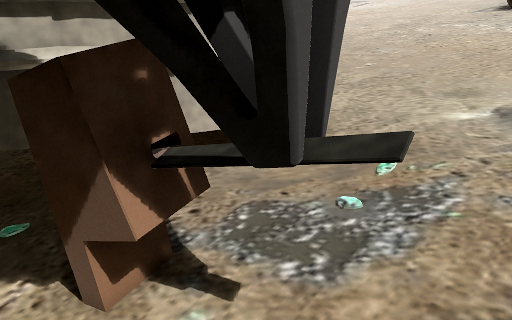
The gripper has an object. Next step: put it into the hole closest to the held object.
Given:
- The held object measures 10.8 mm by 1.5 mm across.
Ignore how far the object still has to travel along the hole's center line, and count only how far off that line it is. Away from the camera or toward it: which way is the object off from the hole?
toward

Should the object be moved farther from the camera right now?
Yes

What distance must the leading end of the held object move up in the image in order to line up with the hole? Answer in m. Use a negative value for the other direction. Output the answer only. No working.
0.004

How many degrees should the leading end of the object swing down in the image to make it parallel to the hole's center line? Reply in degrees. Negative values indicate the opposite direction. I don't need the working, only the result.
4

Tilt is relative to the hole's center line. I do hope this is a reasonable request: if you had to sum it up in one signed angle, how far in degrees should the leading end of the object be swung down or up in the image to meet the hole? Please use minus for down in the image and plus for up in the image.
-4°

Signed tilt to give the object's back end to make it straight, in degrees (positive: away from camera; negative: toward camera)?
+3°

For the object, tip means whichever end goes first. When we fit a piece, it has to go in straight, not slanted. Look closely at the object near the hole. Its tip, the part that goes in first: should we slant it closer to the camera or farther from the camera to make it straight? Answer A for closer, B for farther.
A

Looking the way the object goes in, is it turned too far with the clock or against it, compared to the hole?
Against it

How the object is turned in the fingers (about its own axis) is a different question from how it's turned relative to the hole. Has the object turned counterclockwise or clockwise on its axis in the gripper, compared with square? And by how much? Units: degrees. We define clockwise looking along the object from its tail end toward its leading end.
13° counterclockwise

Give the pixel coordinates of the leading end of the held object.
(160, 157)

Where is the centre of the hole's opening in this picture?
(166, 144)

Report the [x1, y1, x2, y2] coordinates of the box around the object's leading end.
[150, 147, 170, 168]

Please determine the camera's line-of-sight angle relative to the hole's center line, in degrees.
43

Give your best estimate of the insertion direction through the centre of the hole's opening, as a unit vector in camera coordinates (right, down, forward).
[-0.80, 0.10, 0.59]

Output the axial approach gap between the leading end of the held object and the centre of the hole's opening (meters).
0.001

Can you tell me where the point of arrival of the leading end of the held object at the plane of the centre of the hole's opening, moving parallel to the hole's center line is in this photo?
(158, 158)

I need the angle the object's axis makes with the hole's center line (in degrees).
5

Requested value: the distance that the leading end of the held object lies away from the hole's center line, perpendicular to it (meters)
0.006
